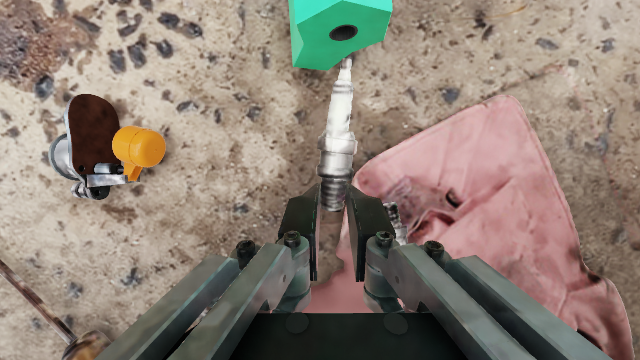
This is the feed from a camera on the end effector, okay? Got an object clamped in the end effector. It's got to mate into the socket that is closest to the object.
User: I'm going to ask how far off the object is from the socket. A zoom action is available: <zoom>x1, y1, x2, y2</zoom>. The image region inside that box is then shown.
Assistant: <zoom>270, 10, 460, 200</zoom>
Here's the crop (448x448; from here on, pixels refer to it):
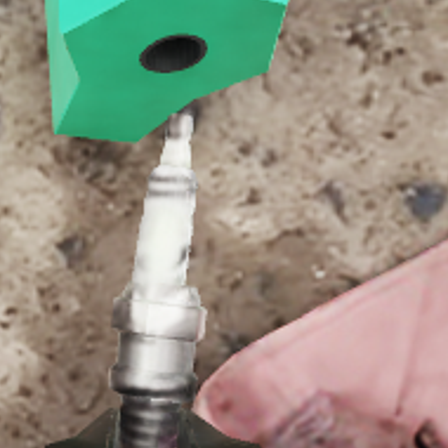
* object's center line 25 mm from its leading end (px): (164,239)

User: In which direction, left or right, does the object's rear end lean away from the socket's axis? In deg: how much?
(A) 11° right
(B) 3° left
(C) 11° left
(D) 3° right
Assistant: C

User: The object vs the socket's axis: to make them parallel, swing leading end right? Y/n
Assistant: no

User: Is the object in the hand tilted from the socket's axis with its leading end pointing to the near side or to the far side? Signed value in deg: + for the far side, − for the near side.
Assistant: -6

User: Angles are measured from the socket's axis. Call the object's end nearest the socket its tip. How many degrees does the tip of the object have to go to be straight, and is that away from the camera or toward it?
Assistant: 6°, away from the camera

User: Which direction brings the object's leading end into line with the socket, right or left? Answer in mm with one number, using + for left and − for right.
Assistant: 0.8

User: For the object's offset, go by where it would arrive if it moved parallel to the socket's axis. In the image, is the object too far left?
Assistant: No
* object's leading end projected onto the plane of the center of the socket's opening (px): (175,30)
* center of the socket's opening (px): (173,54)
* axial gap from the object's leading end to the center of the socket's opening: 17.9 mm

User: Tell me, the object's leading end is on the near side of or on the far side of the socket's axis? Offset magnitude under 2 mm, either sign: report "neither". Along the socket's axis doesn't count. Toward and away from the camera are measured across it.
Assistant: near side

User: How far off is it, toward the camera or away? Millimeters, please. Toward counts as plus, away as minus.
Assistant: +9.2 mm

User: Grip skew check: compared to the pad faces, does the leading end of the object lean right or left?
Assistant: right
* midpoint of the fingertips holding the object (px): (148,418)
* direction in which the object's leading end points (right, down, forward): [0.12, -0.98, -0.18]
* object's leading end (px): (180,117)
